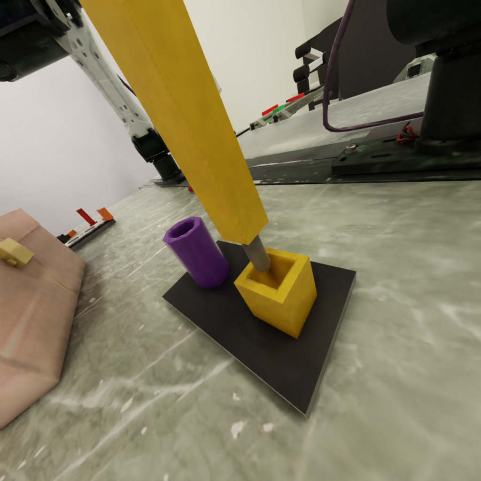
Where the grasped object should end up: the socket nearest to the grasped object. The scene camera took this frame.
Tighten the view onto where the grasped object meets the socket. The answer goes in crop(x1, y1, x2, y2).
crop(210, 210, 320, 320)
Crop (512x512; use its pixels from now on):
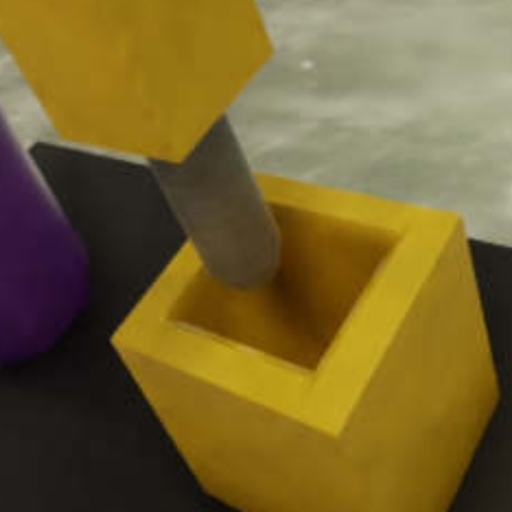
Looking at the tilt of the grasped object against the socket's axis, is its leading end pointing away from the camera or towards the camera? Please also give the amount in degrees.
Towards, 1.0 deg
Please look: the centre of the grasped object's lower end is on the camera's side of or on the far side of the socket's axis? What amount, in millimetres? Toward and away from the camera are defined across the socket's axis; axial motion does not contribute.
Far side, 1.2 mm
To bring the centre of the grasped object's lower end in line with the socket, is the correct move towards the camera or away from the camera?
Towards
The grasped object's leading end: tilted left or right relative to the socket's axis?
Right
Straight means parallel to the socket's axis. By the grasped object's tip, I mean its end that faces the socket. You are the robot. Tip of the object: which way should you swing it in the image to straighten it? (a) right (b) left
b
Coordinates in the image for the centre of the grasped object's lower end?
[251, 269]
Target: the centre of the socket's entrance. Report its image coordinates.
[280, 277]
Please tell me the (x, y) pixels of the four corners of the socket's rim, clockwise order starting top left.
[254, 201], [397, 235], [314, 373], [167, 317]
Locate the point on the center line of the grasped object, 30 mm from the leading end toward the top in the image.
[128, 20]
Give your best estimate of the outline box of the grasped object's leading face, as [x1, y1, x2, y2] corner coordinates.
[219, 244, 285, 297]
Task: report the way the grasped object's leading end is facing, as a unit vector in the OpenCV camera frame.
[0.40, 0.74, 0.54]
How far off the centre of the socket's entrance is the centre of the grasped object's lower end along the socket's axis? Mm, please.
1.2 mm
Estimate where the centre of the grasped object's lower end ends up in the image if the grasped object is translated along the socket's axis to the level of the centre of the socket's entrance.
[255, 277]
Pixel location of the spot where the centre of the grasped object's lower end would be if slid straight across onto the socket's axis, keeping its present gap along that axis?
[277, 269]
